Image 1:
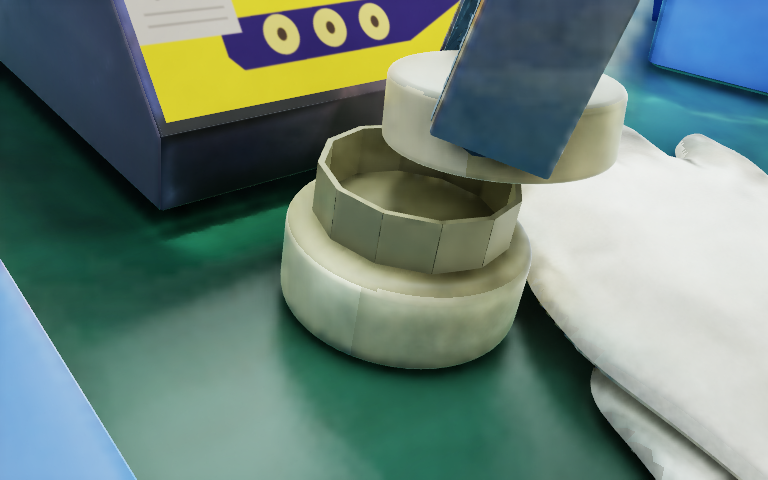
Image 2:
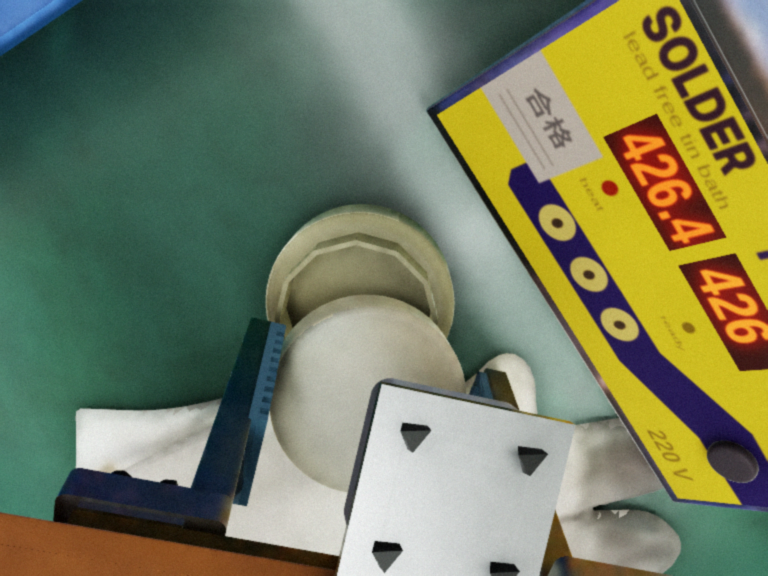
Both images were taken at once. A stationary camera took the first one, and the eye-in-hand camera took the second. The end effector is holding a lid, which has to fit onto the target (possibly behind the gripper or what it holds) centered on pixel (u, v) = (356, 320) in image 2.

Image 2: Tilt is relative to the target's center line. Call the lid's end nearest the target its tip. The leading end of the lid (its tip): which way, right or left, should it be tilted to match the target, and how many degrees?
Right, 7°
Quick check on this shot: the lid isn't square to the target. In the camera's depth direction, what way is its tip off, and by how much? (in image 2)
Away from the camera, 5°
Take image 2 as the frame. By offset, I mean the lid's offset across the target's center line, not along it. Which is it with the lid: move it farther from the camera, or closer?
Move it closer to the camera, 16.1 mm.
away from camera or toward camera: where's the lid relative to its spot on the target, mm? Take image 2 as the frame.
away from camera, 16.1 mm
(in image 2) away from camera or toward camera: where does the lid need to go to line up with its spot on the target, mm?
toward camera, 16.1 mm
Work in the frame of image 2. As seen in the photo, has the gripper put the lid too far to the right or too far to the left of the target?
It has put it too far to the right.
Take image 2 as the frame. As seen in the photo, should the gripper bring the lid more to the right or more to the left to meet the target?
It should bring it more to the left.
